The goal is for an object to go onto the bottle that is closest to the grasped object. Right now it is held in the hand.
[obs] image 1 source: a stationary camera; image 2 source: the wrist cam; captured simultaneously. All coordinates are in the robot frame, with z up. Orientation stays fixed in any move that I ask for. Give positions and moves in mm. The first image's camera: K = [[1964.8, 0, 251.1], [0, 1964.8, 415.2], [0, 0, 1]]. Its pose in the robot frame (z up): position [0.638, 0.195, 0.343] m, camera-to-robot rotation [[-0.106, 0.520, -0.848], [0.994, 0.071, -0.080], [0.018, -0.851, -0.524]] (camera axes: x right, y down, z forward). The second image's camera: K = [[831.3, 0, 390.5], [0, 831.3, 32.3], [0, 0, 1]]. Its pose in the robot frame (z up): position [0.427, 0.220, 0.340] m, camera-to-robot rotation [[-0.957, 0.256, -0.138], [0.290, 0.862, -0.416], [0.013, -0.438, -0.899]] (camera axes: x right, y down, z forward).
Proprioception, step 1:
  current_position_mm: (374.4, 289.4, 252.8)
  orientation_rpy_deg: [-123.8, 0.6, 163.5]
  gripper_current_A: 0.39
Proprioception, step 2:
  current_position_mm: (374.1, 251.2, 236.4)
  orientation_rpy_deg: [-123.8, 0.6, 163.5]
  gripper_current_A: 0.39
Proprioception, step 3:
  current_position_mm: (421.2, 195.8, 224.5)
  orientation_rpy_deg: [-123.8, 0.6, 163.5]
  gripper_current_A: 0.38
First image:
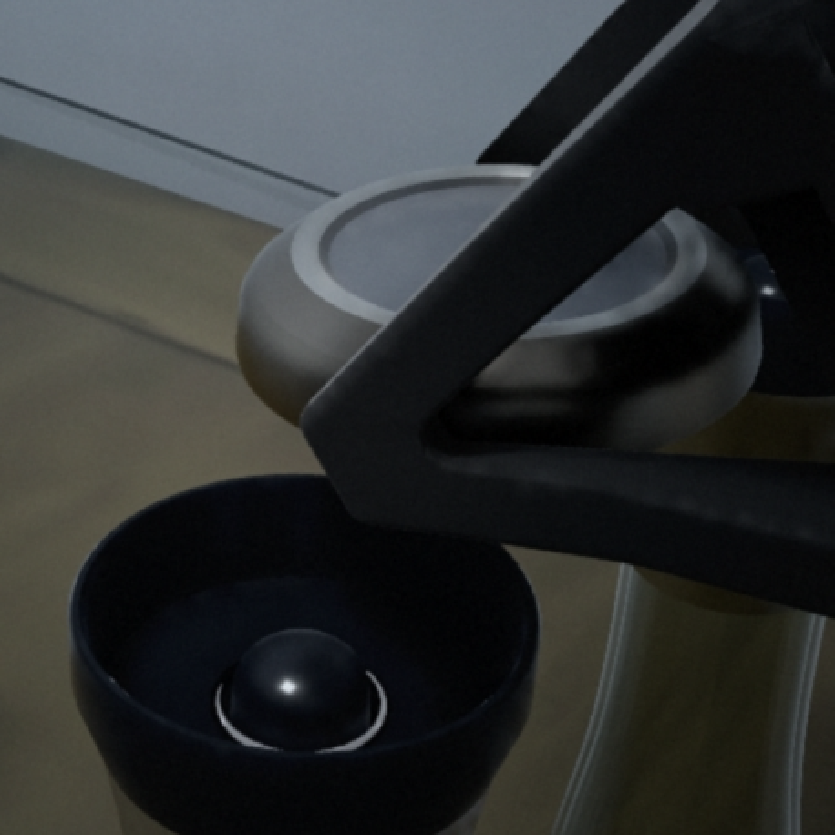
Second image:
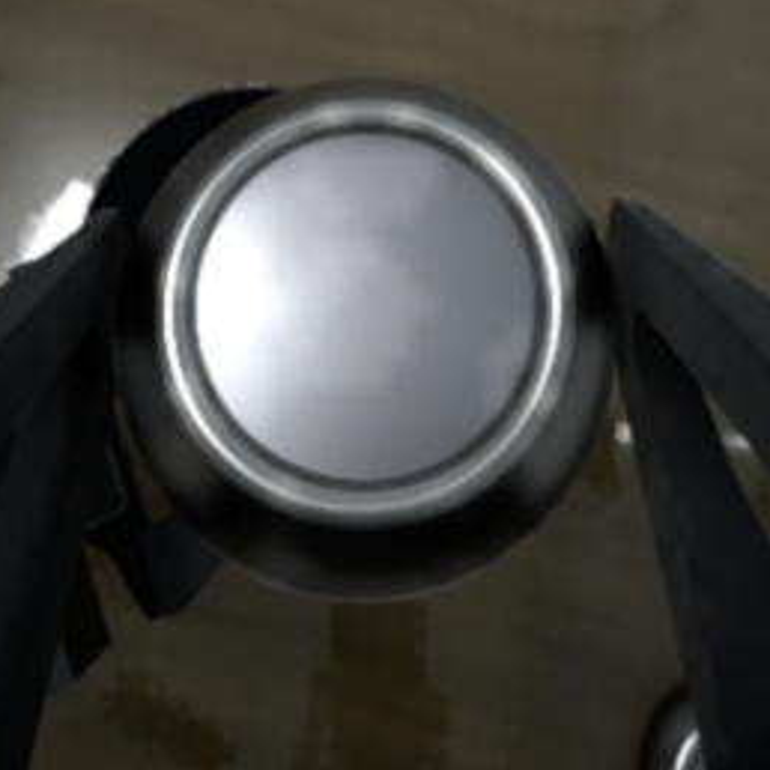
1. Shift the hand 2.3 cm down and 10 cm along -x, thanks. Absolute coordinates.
(321.2, 195.8, 201.5)
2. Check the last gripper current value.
0.38 A
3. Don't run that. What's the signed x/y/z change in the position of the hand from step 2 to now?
(47.1, -55.4, -11.9)
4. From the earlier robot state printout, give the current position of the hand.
(421.2, 195.8, 224.5)
